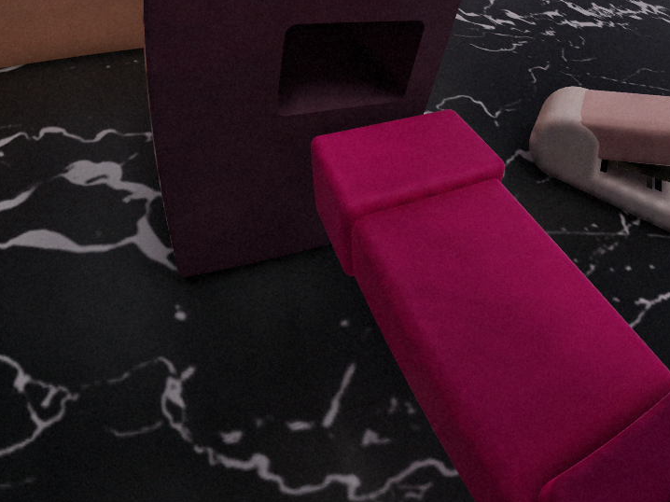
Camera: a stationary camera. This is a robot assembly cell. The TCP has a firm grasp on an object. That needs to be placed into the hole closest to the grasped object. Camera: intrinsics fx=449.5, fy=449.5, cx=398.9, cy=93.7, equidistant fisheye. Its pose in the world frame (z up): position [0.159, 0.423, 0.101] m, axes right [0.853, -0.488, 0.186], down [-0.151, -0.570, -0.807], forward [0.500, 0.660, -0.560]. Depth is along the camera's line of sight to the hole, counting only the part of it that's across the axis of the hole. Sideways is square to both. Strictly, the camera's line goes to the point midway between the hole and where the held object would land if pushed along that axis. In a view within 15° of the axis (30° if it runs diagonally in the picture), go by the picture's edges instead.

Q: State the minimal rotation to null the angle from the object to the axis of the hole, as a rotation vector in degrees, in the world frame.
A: [7, 0, 7]

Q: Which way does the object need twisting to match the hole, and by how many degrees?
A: Clockwise, 9°

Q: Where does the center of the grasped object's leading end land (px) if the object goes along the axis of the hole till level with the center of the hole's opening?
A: (336, 89)

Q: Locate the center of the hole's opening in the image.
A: (352, 67)

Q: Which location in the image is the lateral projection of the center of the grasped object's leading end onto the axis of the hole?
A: (403, 132)

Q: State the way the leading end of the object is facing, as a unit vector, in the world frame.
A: [0.11, 0.99, -0.12]

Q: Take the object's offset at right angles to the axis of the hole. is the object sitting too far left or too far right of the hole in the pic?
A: too far left

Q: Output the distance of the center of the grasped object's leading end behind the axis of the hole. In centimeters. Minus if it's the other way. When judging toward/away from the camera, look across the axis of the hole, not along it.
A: +0.22

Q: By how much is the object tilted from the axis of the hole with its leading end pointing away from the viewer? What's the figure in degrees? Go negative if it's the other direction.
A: +9

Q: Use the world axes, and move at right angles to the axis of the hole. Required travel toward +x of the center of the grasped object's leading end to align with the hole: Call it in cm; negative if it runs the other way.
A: +0.27

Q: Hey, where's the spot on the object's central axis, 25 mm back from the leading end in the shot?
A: (460, 273)

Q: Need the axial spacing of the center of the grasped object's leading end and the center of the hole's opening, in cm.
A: 1.91

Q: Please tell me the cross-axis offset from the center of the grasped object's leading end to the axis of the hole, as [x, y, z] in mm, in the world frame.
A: [2.7, 0.0, 4.6]

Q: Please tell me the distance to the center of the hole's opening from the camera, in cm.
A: 8.4 cm

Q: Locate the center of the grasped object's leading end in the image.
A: (383, 156)

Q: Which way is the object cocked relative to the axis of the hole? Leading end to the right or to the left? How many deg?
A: 1 degree right

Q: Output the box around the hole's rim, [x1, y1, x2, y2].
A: [275, 20, 426, 117]

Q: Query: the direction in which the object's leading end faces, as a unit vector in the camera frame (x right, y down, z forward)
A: [-0.41, -0.49, 0.77]

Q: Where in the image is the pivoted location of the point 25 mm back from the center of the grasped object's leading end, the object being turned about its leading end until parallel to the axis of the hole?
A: (472, 279)

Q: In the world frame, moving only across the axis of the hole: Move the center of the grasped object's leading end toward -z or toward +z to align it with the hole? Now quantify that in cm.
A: 0.46 cm +z

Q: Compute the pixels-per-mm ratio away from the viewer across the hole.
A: 4.0

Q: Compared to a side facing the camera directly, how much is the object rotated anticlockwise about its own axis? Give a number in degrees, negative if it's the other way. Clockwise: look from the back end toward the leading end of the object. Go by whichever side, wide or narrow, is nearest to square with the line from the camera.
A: -27
